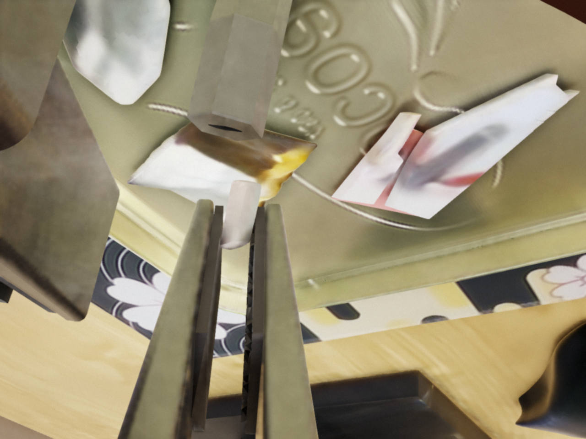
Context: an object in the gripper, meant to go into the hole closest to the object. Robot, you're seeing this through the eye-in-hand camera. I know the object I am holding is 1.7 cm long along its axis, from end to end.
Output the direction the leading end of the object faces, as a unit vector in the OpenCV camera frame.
[0.18, -0.95, 0.25]
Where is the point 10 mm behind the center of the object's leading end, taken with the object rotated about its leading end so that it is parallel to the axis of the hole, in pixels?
(238, 221)
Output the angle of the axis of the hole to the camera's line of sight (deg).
73
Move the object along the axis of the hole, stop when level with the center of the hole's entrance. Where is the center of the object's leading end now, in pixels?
(257, 134)
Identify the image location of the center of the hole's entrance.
(225, 128)
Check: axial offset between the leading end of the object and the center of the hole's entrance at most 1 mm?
no
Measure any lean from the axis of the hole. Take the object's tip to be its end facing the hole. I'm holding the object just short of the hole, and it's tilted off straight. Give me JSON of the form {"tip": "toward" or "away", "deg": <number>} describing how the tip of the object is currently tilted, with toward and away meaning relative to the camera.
{"tip": "away", "deg": 4}
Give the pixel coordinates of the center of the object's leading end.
(247, 180)
